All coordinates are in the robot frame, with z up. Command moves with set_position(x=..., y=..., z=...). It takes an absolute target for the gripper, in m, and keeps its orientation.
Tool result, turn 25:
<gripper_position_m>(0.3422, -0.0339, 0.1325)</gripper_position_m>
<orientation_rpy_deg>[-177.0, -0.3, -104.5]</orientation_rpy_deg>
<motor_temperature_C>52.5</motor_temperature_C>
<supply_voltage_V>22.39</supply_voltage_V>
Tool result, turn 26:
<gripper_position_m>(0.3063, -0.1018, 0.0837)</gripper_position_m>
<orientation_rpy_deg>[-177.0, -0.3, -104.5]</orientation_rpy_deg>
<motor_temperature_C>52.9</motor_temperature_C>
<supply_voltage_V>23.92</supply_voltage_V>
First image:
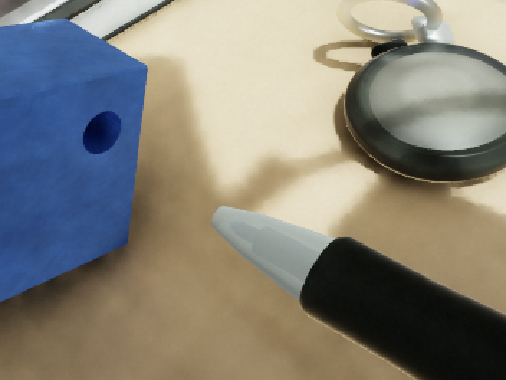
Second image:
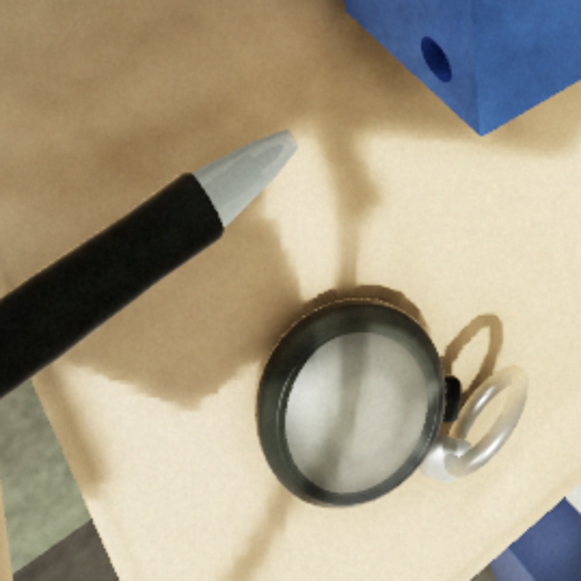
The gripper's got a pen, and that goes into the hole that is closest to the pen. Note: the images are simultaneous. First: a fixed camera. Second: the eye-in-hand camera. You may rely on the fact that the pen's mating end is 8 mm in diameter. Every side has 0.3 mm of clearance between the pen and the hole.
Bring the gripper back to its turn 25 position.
set_position(x=0.3422, y=-0.0339, z=0.1325)

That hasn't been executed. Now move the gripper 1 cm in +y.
set_position(x=0.3063, y=-0.0918, z=0.0837)
